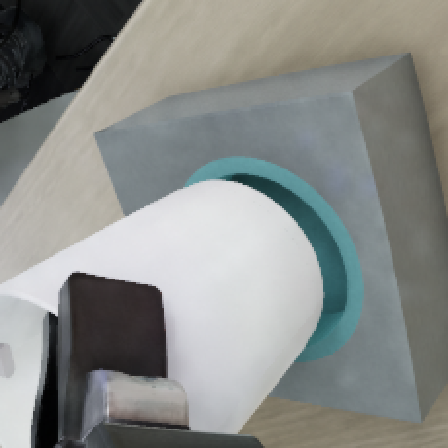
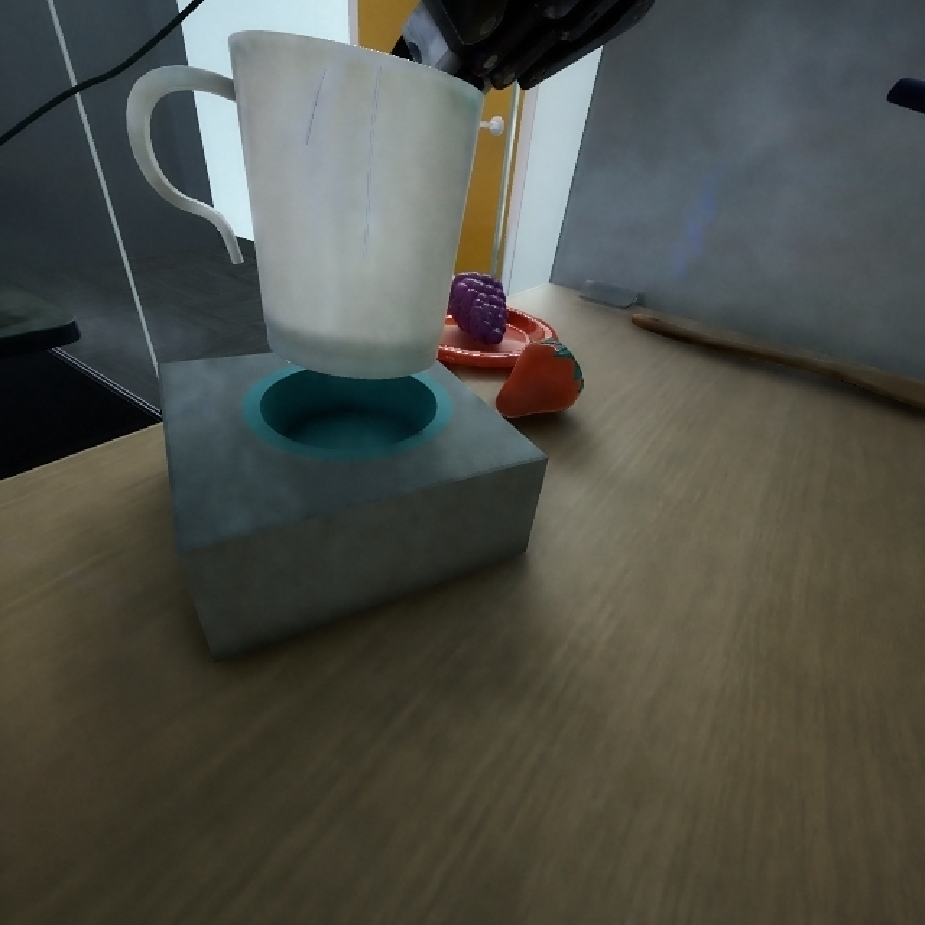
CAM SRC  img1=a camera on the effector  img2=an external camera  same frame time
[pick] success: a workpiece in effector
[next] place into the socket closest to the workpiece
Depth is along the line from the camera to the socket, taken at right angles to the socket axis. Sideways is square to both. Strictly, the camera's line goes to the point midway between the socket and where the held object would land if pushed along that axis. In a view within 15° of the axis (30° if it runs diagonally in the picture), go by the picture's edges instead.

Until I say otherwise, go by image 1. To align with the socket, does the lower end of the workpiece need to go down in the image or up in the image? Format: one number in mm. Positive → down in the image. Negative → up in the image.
3.8
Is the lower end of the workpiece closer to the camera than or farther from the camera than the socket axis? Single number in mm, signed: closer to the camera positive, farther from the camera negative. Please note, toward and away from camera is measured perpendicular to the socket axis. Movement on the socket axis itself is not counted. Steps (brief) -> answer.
Image 1: leading end at (236, 273), socket at (262, 265)
Image 2: leading end at (356, 346), socket at (351, 400)
Let g be the gap along the axis, d the offset away from image 1's camera, and s the offset downward in image 1
s ≈ -3.8 mm
In image 1 it looks 8.2 mm out along the axis: 0.72 g + 0.69 d + 0.01 s = 8.2
In image 2 it looks 20.8 mm out along the axis: 0.88 g - 0.36 d - 0.31 s = 20.8
Solving: g = 19.0 mm, d = -7.9 mm
Answer: 7.9
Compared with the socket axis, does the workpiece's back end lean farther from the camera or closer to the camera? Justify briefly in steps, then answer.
If it were straight, the workpiece would be seen about 48° from end-on
It's seen about 43° from end-on
Its back end leans 48 - 43 = 5° closer to the camera, so its leading end points farther from the camera
Answer: Closer
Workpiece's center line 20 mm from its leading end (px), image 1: (201, 302)
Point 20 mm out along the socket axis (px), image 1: (229, 293)
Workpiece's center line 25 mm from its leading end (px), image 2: (358, 279)
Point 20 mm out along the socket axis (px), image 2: (349, 352)
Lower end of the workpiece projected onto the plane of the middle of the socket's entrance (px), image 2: (357, 390)
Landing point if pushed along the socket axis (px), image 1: (267, 246)
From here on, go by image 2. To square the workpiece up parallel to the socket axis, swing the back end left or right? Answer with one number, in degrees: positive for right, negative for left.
-4
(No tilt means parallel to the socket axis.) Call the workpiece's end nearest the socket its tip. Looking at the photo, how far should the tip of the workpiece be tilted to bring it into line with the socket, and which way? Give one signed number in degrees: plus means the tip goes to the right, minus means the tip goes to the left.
4°
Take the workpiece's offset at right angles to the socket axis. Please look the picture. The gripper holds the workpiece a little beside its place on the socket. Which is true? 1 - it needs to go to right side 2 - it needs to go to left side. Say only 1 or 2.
2
